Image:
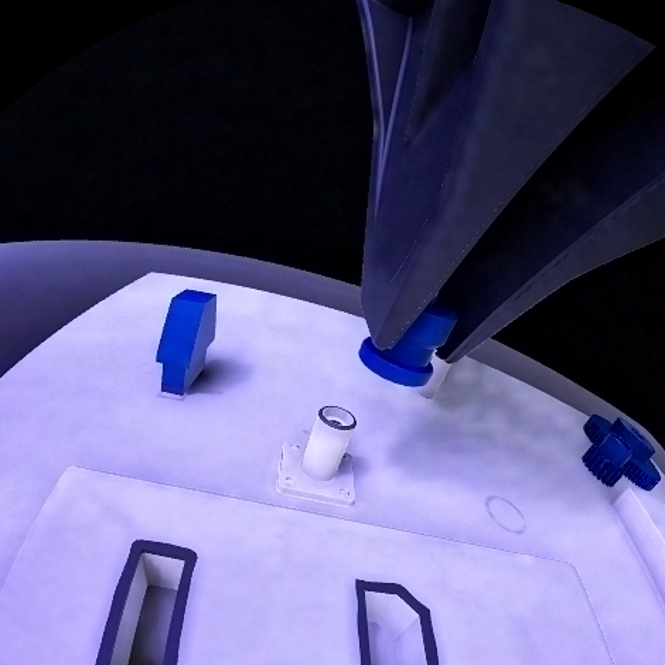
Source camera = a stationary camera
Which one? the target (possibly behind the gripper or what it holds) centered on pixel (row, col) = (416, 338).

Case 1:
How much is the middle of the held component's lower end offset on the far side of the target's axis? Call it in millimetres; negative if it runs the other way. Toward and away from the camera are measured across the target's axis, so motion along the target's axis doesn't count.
1.1

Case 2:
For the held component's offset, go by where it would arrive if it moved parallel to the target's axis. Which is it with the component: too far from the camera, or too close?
Too far from the camera, 1.1 mm.

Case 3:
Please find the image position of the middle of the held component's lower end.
(393, 367)

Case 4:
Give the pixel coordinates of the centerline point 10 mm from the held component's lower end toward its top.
(414, 323)

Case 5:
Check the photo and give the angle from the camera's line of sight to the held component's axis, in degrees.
69°

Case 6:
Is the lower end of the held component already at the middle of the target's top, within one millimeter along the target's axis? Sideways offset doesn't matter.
no

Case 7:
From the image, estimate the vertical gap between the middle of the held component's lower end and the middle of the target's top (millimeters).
14.3 mm

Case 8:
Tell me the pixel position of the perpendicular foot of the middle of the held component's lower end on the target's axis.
(361, 356)

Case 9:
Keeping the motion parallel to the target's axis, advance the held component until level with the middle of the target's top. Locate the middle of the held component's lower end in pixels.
(366, 424)
